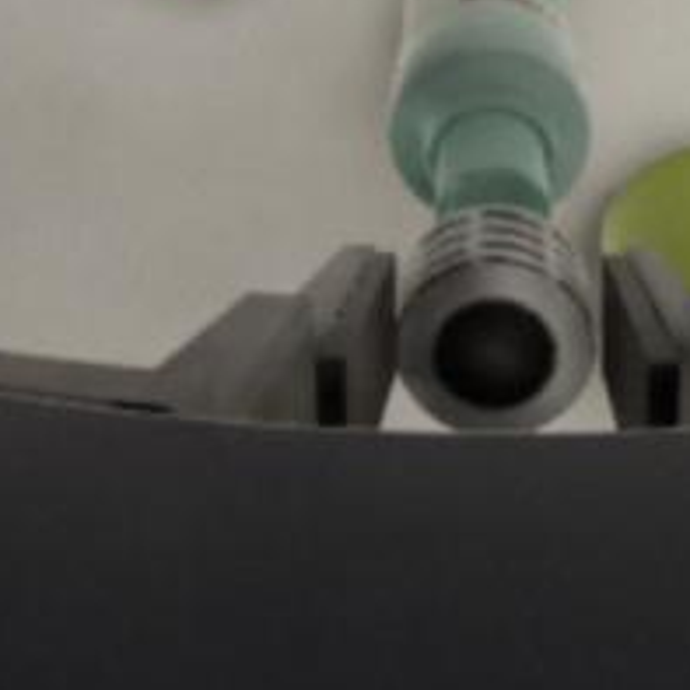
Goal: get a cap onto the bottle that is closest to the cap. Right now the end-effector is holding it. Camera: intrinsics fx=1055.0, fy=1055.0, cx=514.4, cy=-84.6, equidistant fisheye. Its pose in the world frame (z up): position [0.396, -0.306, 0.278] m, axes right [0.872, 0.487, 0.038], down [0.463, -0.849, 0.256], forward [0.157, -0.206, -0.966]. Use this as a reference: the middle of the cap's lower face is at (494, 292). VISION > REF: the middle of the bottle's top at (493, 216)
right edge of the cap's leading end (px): (588, 288)
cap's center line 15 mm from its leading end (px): (494, 330)
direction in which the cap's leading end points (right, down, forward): [-0.02, 0.00, 1.00]
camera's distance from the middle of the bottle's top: 18.5 cm
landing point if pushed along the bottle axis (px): (491, 193)
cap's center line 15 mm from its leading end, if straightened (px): (497, 355)

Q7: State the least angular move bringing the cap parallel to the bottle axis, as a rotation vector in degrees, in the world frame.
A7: [12, 8, 0]

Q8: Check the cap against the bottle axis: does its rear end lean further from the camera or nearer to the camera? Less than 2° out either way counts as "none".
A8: nearer

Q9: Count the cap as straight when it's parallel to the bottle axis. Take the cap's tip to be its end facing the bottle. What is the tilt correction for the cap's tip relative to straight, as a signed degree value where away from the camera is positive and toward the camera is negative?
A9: -14.8°

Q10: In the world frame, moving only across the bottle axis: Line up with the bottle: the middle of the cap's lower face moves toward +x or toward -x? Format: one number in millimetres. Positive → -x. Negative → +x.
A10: -2.7

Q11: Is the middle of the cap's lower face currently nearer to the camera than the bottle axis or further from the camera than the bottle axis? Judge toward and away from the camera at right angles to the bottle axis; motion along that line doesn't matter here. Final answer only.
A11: nearer

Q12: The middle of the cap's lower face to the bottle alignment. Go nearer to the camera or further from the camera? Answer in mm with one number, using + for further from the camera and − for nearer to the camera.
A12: 4.8

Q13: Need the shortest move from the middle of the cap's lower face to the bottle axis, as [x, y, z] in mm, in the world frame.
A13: [2.7, -4.0, 0.0]
